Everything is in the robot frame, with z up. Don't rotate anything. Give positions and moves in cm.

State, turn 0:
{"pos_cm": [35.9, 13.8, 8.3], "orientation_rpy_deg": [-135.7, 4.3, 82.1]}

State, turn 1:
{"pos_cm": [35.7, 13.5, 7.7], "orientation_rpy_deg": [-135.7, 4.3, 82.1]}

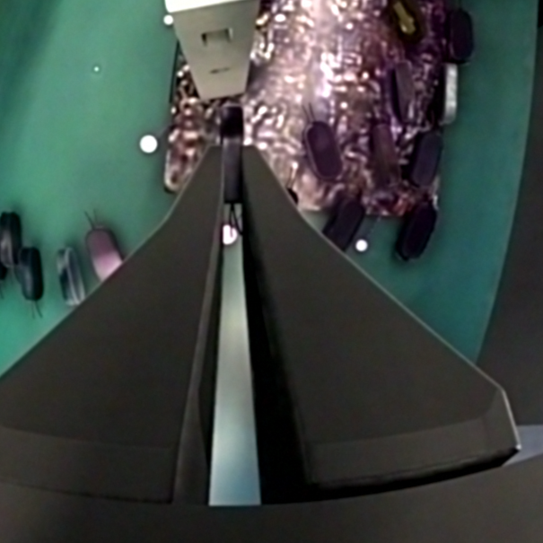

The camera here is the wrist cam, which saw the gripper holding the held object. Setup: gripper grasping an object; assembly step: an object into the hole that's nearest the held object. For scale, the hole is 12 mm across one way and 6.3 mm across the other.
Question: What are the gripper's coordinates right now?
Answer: [35.7, 13.5, 7.7]
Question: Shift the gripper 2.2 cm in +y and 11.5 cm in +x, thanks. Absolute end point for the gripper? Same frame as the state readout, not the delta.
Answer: [47.2, 15.7, 7.7]
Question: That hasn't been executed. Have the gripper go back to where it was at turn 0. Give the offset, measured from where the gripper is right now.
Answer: [0.2, 0.3, 0.6]
